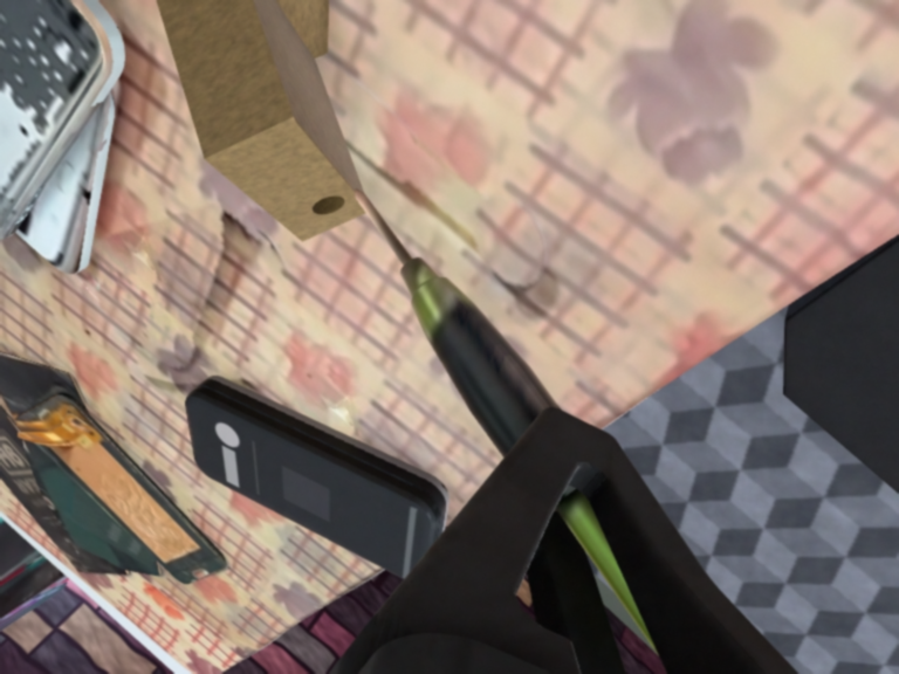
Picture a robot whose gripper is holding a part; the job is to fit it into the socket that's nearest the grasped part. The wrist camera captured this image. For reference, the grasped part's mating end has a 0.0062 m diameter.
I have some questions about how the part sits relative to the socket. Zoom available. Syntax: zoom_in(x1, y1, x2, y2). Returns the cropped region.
zoom_in(240, 80, 490, 330)
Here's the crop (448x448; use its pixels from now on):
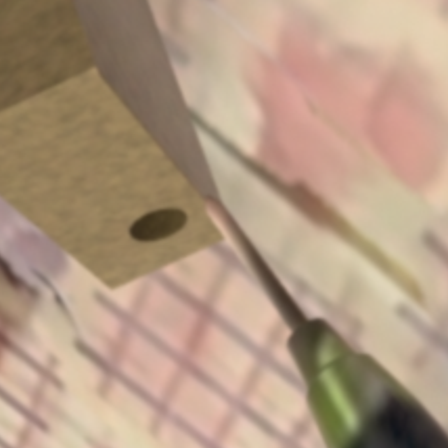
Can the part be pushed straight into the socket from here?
Not yet. Swing the part's back end 11.8° left and 13.6° to the far side, pivoting on its leading end. Move the part 7 mm left and 6 mm to the far side. Then guide it straight in.
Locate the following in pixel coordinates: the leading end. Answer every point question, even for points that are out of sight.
[207, 197]
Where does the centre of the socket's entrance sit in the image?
[158, 225]
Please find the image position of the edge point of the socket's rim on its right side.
[186, 215]
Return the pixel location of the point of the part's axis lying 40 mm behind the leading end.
[363, 412]
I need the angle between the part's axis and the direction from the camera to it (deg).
48.9°
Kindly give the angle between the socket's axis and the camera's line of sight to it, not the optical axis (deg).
61.5°
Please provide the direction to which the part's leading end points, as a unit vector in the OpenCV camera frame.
[-0.51, -0.72, 0.47]
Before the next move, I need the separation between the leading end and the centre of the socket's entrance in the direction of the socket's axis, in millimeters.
2 mm
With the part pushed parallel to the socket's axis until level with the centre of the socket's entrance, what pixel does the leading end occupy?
[202, 184]
